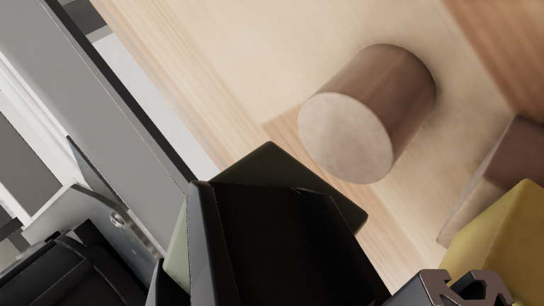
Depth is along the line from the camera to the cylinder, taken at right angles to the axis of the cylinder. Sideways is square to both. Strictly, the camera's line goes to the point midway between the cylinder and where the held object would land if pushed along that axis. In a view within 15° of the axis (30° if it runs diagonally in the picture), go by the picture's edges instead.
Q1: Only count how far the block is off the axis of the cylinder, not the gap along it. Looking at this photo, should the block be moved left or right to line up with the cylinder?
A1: It should be moved left.
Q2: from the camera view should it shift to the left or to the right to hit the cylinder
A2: to the left
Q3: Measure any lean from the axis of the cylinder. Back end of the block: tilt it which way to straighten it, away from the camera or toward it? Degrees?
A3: Away from the camera, 12°
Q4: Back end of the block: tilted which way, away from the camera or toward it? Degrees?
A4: Toward the camera, 12°
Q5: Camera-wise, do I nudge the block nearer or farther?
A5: nearer
